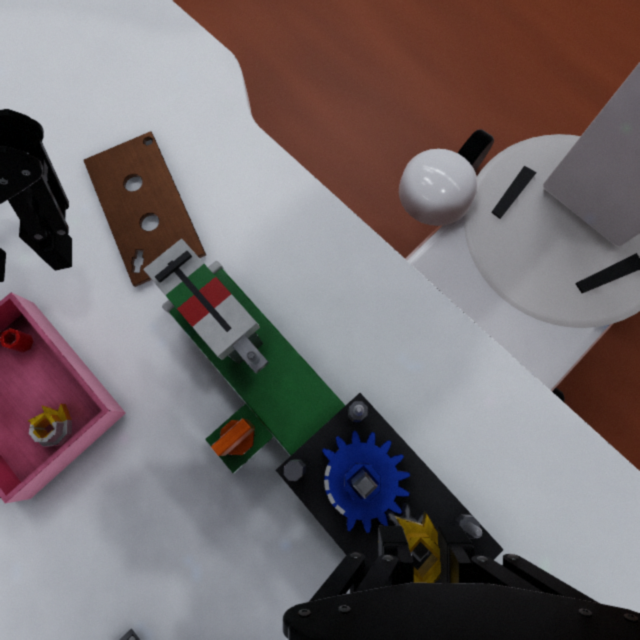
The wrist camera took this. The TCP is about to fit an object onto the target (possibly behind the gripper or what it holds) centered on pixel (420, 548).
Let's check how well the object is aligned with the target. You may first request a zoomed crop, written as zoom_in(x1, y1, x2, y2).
zoom_in(340, 480, 480, 620)
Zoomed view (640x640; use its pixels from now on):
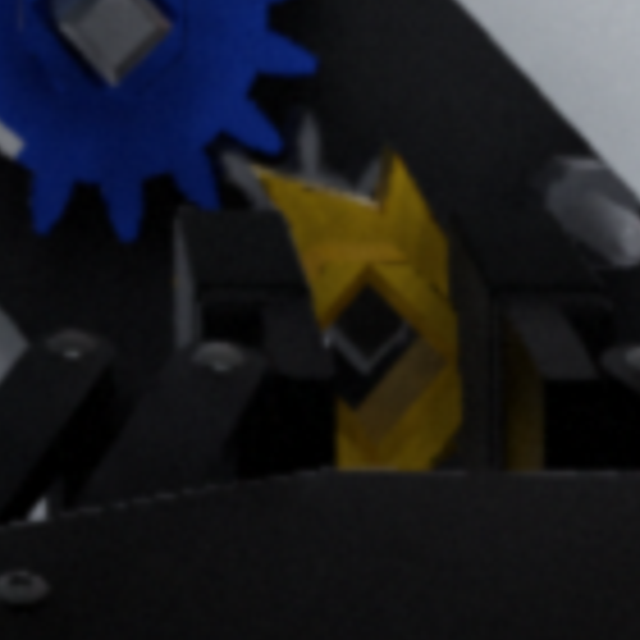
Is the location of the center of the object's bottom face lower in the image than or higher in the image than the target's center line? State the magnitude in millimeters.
higher, 0.4 mm
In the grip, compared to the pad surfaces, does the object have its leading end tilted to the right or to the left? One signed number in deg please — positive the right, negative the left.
0.1
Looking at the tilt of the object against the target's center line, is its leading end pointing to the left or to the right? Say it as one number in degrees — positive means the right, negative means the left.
-0.1
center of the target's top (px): (365, 314)
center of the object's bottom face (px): (347, 330)
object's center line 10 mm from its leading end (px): (366, 356)
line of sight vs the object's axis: 13.6°
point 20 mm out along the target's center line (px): (405, 364)
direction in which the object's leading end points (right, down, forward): [0.03, 0.24, 0.97]
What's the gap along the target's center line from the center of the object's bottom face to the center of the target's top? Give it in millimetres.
Can't tell exactly from nearly end-on: probably 1 to 25 mm. A side view would settle it.
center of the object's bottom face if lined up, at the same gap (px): (383, 336)
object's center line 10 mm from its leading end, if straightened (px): (366, 356)
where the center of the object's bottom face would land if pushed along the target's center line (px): (332, 309)
